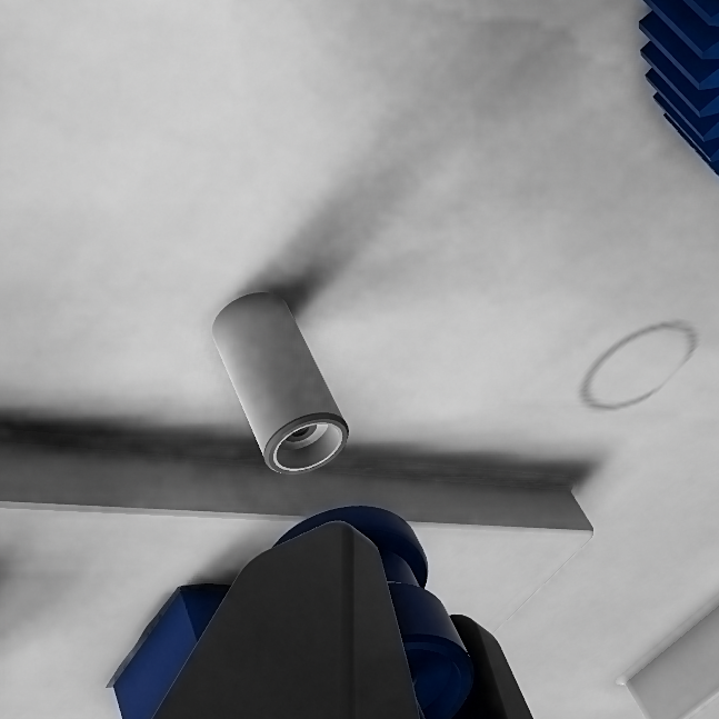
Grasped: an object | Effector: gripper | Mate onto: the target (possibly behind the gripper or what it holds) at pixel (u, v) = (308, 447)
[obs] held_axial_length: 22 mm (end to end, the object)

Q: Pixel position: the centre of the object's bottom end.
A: (337, 566)

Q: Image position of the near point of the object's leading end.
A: (312, 511)

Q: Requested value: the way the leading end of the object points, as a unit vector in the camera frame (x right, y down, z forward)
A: [-0.21, -0.59, 0.78]

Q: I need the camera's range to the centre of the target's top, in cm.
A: 10.9 cm

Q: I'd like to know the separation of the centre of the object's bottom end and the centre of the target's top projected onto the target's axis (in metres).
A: 0.0126

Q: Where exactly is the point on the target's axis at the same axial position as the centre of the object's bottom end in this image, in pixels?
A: (358, 556)

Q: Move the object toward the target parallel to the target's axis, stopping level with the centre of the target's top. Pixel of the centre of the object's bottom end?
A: (289, 457)

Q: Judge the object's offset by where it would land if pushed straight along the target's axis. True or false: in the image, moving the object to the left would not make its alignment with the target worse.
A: False

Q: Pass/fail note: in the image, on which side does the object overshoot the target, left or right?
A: Left

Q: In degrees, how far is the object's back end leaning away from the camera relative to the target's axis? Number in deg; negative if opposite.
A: -15

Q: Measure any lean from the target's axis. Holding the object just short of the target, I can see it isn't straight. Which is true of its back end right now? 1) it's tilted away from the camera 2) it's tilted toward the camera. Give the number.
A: 2
